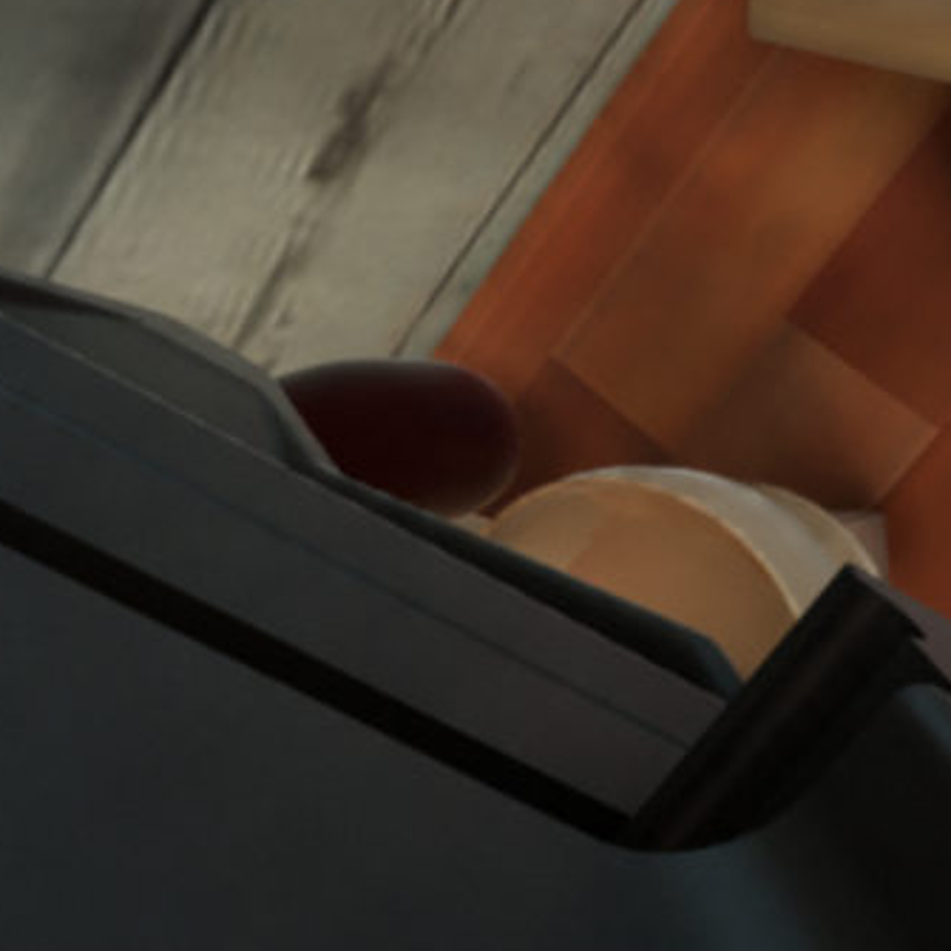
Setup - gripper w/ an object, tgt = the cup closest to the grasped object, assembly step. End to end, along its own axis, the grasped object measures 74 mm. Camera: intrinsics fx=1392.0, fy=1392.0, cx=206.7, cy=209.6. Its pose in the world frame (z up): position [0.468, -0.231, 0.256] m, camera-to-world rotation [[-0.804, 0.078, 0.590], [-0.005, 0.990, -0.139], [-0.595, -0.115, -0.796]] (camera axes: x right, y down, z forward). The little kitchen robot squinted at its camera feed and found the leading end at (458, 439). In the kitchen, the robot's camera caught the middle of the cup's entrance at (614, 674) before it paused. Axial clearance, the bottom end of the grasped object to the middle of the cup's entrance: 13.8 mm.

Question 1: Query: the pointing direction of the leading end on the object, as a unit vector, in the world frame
[-0.01, 0.00, -1.00]
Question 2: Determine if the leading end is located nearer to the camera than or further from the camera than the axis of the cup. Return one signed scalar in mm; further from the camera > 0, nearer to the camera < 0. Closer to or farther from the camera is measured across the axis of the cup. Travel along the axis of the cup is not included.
6
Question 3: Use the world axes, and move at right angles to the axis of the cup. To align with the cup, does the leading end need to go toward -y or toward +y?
+y
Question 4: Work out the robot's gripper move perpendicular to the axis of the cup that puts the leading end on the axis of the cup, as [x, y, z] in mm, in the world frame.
[-13.2, 27.8, 0.0]
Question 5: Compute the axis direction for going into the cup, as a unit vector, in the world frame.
[0.00, 0.00, -1.00]
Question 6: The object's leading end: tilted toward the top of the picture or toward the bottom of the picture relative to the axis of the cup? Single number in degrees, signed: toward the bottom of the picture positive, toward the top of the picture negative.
0.4
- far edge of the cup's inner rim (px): (451, 699)
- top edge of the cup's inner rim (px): (565, 488)
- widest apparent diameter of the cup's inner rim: 408 px
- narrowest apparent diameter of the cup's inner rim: 345 px
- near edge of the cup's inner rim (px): (803, 646)
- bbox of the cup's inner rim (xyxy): [447, 486, 811, 874]
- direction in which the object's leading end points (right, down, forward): [0.61, 0.12, 0.79]
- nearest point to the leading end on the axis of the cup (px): (570, 693)
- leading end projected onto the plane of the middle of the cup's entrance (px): (506, 438)
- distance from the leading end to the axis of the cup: 31 mm
